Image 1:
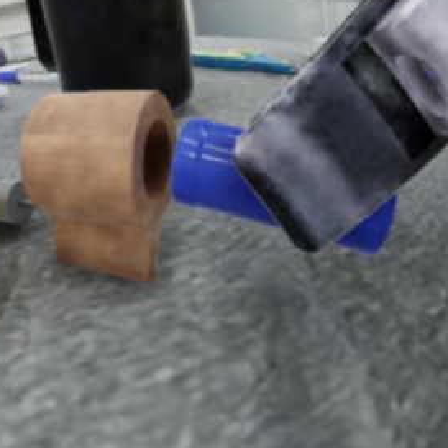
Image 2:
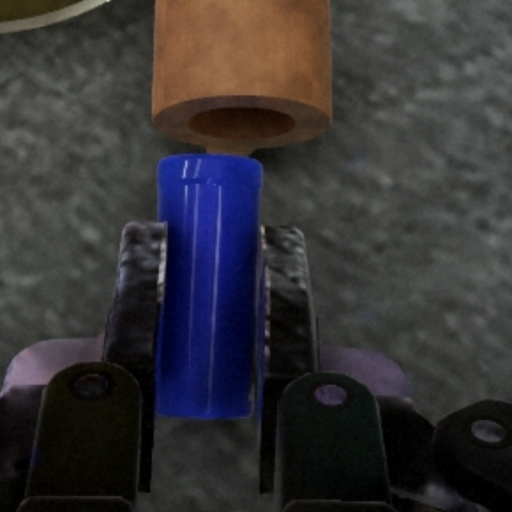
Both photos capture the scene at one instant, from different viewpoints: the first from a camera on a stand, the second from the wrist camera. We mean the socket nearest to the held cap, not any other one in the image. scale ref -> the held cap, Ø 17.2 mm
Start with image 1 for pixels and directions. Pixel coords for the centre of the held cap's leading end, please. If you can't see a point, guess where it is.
(183, 160)

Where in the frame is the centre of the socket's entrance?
(158, 160)

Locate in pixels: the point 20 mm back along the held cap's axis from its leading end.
(283, 184)

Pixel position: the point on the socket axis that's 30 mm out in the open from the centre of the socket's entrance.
(299, 176)

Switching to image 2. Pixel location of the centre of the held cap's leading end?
(210, 160)

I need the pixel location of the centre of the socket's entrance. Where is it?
(241, 123)

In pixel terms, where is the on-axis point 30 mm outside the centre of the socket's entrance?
(240, 303)

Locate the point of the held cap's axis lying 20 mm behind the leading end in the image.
(206, 284)

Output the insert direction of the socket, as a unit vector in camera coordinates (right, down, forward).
[0.00, -0.95, 0.32]

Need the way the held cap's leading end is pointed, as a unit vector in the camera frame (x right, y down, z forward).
[0.02, -0.98, 0.20]

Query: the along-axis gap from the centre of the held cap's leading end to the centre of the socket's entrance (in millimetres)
7.1

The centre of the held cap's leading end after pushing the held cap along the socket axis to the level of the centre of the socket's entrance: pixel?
(210, 119)

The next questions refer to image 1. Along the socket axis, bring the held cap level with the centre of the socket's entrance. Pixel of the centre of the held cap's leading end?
(149, 157)

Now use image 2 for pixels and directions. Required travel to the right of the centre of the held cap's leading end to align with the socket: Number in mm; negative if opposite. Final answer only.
5.2

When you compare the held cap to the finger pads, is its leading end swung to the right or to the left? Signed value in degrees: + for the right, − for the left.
-1

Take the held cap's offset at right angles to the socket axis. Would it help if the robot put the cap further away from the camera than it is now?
Yes

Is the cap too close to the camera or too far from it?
Too close

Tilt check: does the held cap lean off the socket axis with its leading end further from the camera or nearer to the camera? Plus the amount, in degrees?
7° nearer

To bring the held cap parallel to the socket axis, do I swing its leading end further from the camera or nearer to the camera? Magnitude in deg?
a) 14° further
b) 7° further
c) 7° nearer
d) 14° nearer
b

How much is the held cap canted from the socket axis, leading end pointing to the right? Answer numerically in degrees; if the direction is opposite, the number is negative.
1

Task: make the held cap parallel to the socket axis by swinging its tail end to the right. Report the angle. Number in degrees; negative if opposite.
1
